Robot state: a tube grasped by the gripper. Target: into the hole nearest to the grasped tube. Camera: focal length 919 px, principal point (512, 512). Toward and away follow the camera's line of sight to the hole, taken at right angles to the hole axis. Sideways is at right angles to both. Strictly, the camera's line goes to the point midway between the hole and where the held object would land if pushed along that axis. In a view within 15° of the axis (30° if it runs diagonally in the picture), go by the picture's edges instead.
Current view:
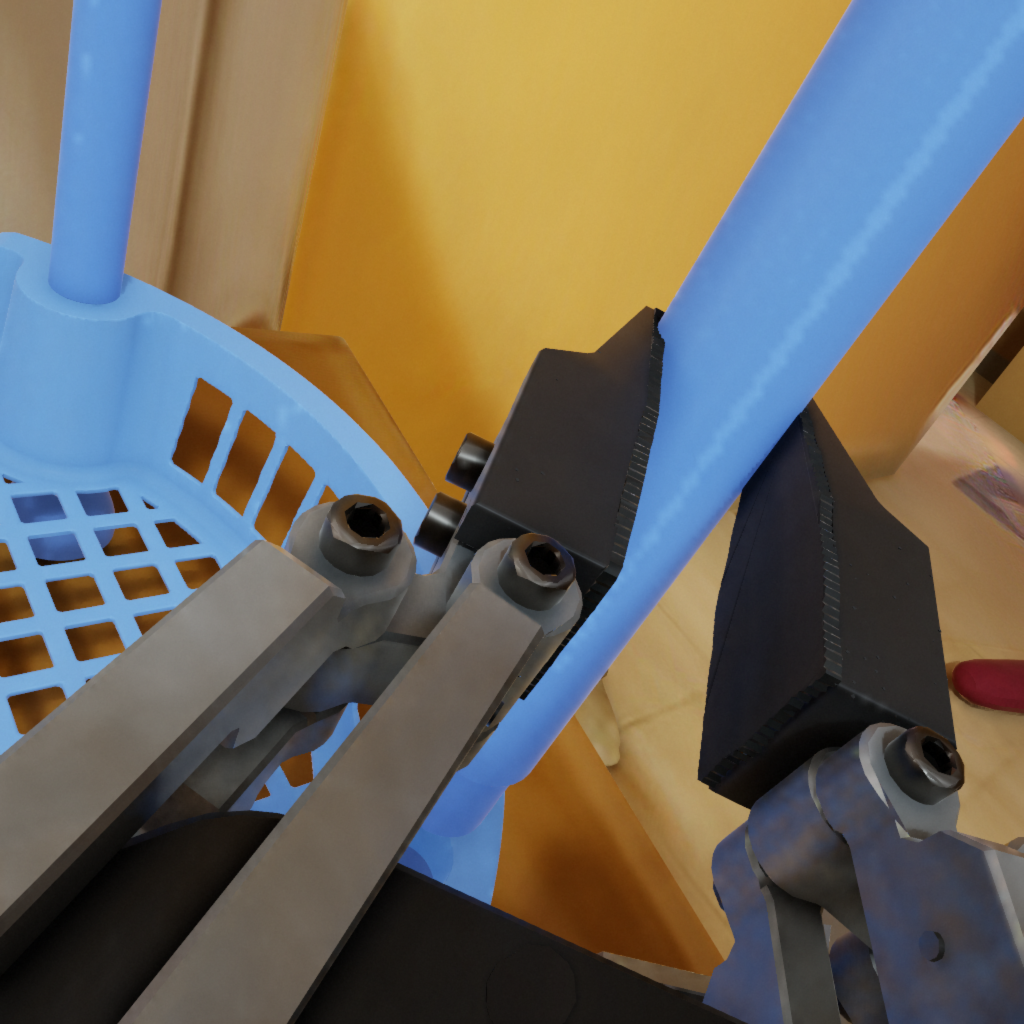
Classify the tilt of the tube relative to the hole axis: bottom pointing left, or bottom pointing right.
left
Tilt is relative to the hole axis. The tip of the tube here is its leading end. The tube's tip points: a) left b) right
a
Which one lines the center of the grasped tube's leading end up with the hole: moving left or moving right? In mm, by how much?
left, 0.4 mm
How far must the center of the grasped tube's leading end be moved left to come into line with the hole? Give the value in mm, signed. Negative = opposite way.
+0.4
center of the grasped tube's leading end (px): (440, 796)
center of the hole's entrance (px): (408, 850)
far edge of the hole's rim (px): (427, 815)
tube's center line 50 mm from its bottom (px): (557, 623)
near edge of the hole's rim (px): (387, 887)
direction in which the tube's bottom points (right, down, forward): [-0.41, 0.72, 0.56]
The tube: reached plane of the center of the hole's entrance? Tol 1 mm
no
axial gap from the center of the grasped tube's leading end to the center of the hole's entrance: 18.5 mm
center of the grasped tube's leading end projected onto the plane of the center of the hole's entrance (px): (411, 849)
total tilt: 3°
